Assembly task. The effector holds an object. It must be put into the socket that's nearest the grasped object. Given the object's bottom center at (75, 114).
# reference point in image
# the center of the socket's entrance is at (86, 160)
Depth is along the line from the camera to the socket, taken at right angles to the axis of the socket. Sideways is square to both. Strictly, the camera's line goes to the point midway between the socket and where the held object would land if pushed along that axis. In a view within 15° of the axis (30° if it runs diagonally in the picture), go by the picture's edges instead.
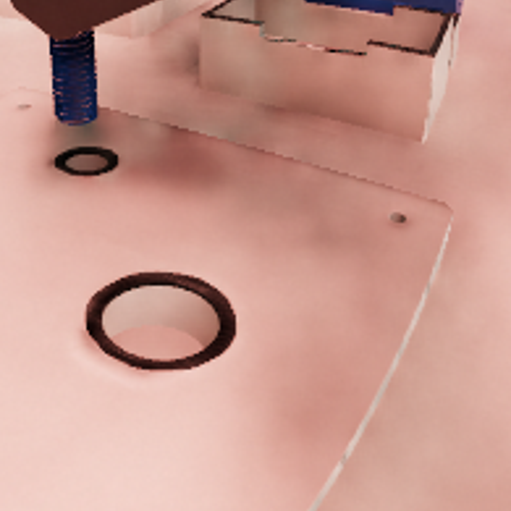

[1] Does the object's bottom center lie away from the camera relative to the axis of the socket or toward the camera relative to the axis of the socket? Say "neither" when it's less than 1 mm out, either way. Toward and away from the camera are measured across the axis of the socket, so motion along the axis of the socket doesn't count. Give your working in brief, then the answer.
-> Bottom at (75, 114), socket at (86, 160)
Gap along the axis ≈ 14.0 mm
Pushed straight in, it lands at (76, 185)
Its miss has a component of 24.2 px toward the camera
Scale that way ≈ 2.45 px/mm
Offset = 24.2 / 2.45 = 9.9 mm
=> Toward
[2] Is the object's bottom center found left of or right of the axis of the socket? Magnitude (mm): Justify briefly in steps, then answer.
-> Bottom at (75, 114), socket at (86, 160)
Gap along the axis ≈ 14.0 mm
Pushed straight in, it lands at (76, 185)
Its miss has a component of 10.5 px left
Scale that way ≈ 5.09 px/mm
Offset = 10.5 / 5.09 = 2.1 mm
=> Left, 2.1 mm
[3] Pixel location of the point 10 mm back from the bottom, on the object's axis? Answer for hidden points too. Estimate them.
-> (73, 62)
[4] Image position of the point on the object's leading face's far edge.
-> (75, 103)
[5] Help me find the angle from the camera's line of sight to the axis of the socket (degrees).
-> 64°
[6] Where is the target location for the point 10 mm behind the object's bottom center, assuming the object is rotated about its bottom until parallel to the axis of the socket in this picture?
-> (74, 59)
